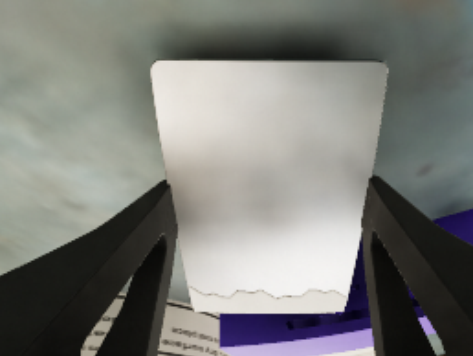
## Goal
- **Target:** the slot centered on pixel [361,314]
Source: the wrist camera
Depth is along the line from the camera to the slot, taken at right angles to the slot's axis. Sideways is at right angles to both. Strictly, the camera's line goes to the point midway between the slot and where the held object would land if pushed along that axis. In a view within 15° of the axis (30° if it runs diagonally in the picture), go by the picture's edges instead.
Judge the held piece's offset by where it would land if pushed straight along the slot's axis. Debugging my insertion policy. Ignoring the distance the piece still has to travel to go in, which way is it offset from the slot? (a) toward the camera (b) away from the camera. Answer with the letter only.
b
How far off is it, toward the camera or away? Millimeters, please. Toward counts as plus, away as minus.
-14 mm
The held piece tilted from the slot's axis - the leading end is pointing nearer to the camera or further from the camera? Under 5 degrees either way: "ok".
Nearer
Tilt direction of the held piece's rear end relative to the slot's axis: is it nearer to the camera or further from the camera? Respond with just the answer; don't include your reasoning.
Further
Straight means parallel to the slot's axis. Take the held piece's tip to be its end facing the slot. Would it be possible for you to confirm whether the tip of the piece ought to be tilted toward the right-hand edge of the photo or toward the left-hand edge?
It ought to be tilted toward the right-hand edge.
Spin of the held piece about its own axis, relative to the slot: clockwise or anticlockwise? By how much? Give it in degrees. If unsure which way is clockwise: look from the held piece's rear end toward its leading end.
1 degree clockwise
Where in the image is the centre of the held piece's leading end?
(268, 312)
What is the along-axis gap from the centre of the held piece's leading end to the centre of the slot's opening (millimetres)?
10
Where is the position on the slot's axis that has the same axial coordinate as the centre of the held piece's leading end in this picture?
(358, 306)
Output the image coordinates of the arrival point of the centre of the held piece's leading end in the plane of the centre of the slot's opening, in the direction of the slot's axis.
(275, 319)
